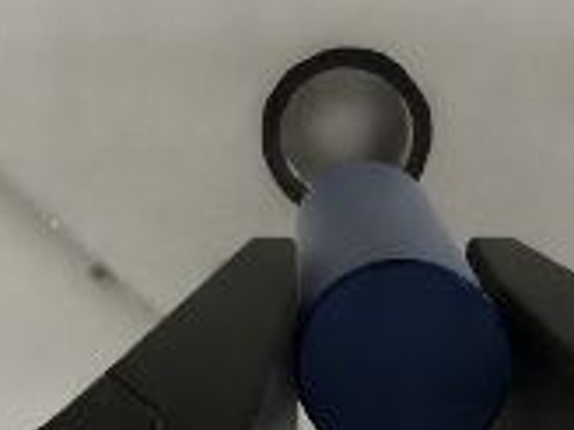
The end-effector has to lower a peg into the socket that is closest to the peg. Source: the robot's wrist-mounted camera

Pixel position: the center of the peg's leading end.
(365, 230)
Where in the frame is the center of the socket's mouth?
(346, 134)
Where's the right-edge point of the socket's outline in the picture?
(414, 135)
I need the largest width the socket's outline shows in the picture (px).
135 px
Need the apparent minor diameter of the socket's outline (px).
133 px
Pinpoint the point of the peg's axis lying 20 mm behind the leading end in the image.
(376, 270)
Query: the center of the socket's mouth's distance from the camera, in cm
15.6 cm
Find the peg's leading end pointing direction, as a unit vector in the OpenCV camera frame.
[0.06, -0.09, 0.99]
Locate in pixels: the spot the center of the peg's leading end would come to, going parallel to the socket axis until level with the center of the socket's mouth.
(358, 205)
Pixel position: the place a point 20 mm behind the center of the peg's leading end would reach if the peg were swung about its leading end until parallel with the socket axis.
(376, 267)
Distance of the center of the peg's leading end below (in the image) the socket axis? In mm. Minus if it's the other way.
9
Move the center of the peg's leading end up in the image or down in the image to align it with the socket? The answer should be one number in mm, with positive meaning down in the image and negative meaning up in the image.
-9
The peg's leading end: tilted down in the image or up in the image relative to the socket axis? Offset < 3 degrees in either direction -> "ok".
ok
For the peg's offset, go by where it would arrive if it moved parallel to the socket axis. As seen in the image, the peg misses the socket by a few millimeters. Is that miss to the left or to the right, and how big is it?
To the right, 2 mm
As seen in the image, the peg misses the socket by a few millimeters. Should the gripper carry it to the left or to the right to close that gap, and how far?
To the left, 2 mm
